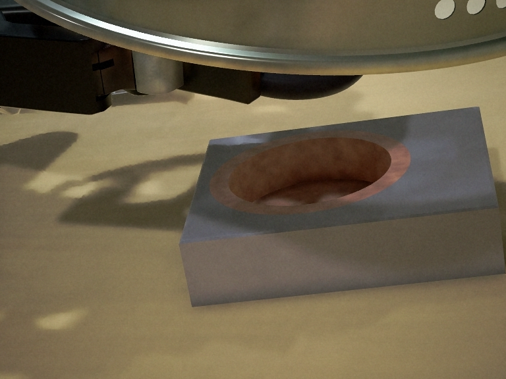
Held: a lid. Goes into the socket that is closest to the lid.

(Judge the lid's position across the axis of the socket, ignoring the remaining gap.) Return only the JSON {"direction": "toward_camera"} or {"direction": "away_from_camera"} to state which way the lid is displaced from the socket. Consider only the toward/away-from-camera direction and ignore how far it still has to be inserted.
{"direction": "away_from_camera"}

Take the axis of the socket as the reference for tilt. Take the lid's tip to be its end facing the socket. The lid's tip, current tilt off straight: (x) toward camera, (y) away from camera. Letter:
y

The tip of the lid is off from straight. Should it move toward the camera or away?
toward

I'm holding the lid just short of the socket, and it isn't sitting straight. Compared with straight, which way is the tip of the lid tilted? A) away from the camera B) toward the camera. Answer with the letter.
A

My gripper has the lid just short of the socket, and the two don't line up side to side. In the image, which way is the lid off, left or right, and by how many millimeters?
Left, 1.3 mm

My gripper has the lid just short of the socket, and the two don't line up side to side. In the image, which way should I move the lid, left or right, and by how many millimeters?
Right, 1.3 mm

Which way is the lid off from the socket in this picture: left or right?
left

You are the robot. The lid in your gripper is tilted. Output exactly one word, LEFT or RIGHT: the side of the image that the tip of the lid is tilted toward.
LEFT
